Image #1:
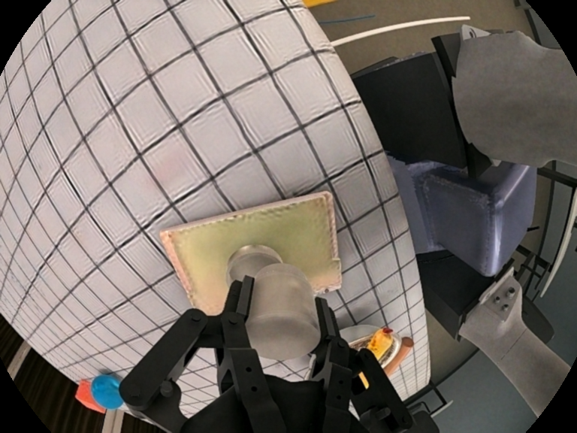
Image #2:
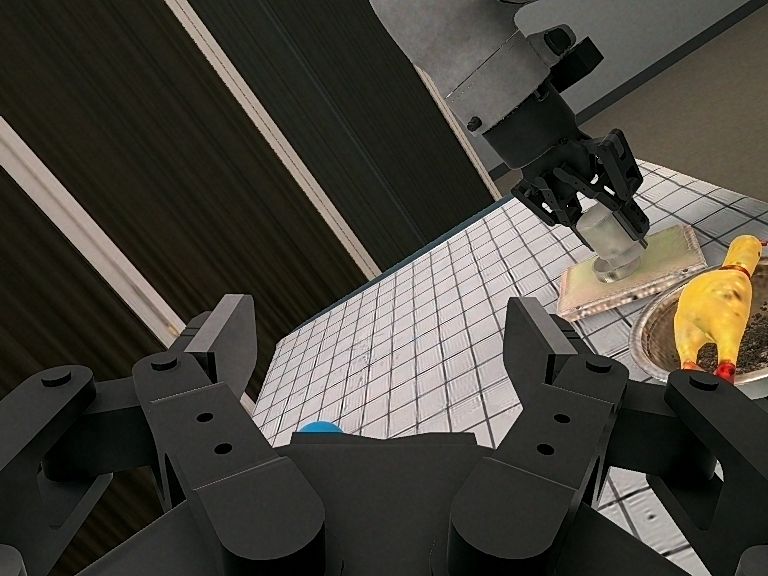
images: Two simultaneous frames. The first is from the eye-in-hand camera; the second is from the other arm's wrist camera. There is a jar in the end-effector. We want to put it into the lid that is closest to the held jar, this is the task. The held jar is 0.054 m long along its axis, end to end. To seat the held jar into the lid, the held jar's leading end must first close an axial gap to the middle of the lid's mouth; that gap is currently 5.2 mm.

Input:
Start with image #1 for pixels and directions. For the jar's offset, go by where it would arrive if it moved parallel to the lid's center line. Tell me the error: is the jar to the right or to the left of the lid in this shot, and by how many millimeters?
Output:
To the right, 17.5 millimeters
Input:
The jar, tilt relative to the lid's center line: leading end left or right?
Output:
right
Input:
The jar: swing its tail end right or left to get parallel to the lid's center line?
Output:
right
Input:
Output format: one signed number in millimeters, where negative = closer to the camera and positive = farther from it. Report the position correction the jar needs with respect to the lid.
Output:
-7.0
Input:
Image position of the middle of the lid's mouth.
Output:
(256, 278)
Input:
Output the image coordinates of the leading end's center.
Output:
(280, 285)
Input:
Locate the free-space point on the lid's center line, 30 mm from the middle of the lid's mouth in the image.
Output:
(259, 305)
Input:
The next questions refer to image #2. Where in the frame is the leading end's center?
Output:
(628, 252)
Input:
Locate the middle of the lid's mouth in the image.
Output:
(613, 259)
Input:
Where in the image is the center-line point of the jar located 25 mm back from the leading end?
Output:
(613, 234)
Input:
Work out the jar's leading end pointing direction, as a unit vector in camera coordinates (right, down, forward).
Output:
[0.68, 0.71, 0.19]
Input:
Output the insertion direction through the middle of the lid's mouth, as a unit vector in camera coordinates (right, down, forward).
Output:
[0.56, 0.77, 0.30]
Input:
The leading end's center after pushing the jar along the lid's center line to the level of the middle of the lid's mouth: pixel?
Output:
(630, 256)
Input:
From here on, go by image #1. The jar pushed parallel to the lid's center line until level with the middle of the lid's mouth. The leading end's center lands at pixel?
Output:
(279, 281)
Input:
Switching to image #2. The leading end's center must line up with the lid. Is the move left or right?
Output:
left
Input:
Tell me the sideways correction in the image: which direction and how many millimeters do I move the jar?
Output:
Left, 15.4 mm
